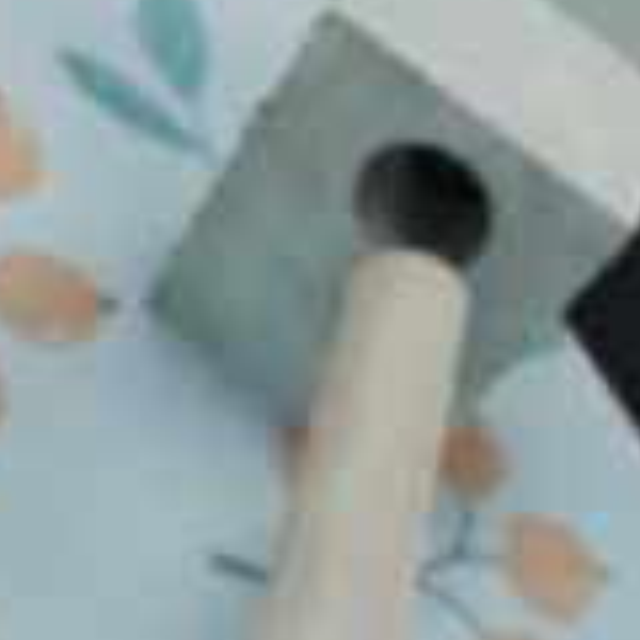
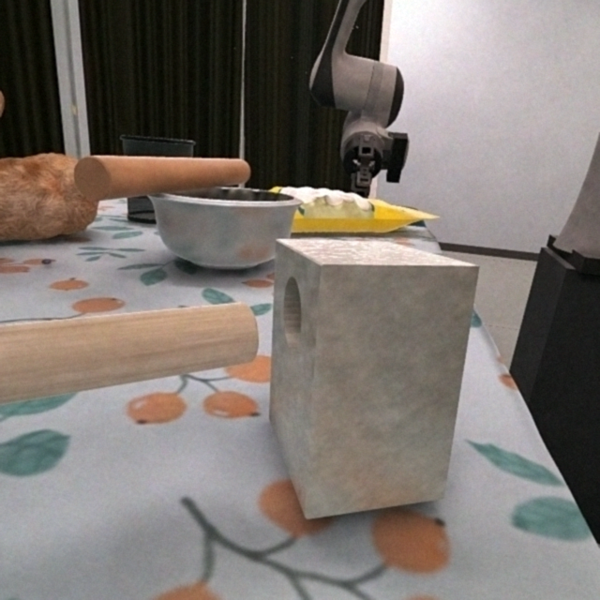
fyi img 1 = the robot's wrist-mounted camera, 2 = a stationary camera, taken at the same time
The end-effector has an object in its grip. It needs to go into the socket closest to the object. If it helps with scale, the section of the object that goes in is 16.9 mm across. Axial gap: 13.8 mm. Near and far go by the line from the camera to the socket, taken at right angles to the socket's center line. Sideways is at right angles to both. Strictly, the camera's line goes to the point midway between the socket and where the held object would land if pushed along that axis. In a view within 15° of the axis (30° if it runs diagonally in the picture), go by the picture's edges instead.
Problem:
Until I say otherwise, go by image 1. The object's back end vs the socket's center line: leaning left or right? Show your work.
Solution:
Leading end at [408, 293]
50 mm back along its center line: [346, 565]
If it were straight, that would be at [260, 503]
The difference has a component of 106.9 px right
At about 8.69 px/mm, that's 106.9 / 8.69 = 12.3 mm
Its back end leans asin(12.3 / 50) = 14° that way, so its leading end points left
=> Right
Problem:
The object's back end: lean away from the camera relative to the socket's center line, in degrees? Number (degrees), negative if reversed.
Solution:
1
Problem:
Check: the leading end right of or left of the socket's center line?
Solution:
Right
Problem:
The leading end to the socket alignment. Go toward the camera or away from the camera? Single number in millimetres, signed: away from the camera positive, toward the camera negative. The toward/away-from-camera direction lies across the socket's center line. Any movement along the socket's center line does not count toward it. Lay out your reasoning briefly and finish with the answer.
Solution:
Image 1: leading end at [408, 293], socket at [420, 209]
Image 2: leading end at [247, 332], socket at [291, 313]
Let g be the gap along the axis, d the offset away from image 1's camera, and s the offset to the right in image 1
s ≈ 5.7 mm
In image 1 it looks 10.6 mm out along the axis: 0.56 g + 0.83 d - 0.02 s = 10.6
In image 2 it looks 12.3 mm out along the axis: 0.97 g + 0.06 d - 0.23 s = 12.3
Solving: g = 13.8 mm, d = 3.6 mm
=> -3.6
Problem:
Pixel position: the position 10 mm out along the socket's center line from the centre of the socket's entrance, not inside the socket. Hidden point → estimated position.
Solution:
[397, 240]
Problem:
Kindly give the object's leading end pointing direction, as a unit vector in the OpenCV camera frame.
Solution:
[0.22, -0.59, 0.78]
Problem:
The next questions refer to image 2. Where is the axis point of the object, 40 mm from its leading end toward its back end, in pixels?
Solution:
[88, 353]
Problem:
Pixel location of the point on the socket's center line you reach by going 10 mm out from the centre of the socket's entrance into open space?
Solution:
[258, 314]
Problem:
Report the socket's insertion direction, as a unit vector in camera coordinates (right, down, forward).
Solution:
[0.97, -0.01, 0.26]
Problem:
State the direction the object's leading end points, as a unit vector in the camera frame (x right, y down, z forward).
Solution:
[0.87, -0.09, 0.48]
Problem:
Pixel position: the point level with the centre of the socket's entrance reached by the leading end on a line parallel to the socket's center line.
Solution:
[295, 330]
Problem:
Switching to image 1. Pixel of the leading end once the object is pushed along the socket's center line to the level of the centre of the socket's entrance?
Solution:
[439, 248]
